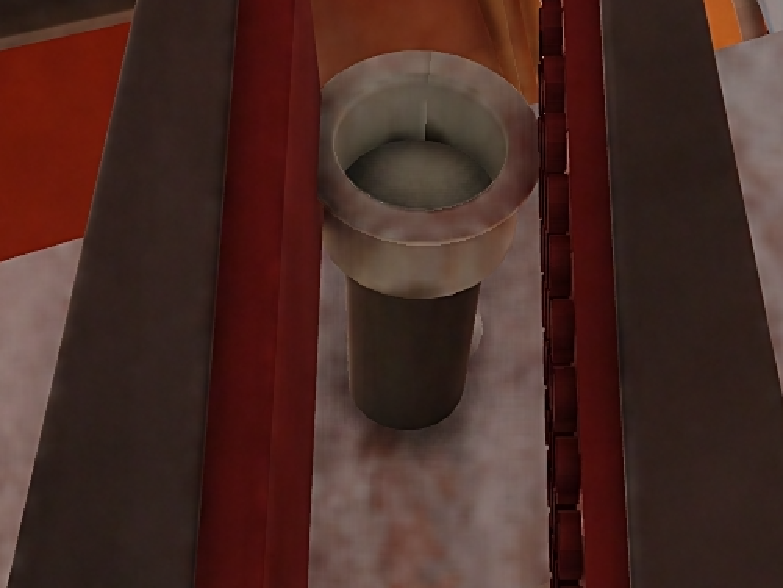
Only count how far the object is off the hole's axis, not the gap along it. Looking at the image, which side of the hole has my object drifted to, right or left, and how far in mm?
Left, 0.8 mm

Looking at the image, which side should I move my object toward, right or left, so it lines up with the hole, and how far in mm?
Right, 0.8 mm

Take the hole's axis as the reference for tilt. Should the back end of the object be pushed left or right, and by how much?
Left, 4.1°

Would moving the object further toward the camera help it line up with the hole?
No

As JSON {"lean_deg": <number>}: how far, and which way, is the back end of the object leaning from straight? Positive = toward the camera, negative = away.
{"lean_deg": 7.3}
